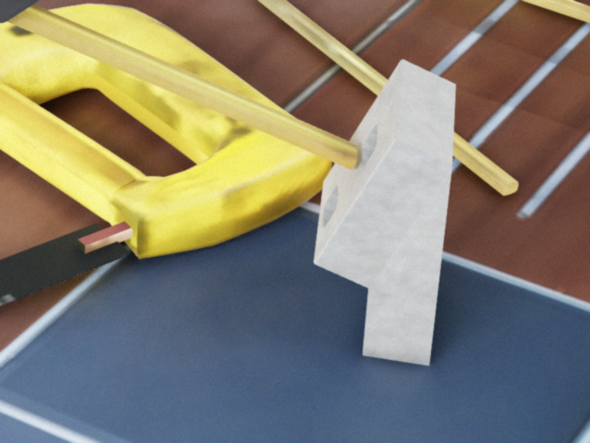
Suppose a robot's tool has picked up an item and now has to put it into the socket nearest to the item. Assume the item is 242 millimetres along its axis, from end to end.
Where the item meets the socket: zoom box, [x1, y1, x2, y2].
[260, 70, 430, 240]
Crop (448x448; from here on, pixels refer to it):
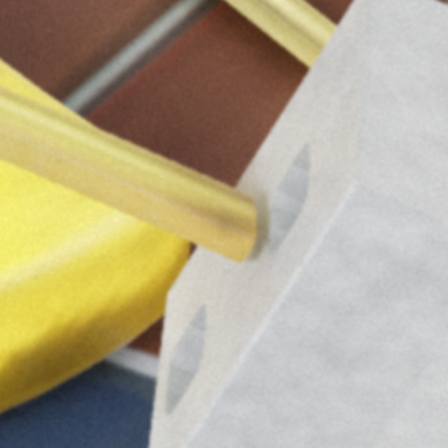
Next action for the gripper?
Swing the item's back end 6° away from the camera, pivoting on its leading end. Move the item 5.3 mm up in the image and 5.0 mm toward the camera. Then slide it straight in.
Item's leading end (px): (245, 229)
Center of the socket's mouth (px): (289, 199)
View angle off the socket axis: 77°
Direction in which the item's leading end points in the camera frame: [0.88, 0.37, 0.31]
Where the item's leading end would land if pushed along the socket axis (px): (261, 236)
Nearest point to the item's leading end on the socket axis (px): (273, 191)
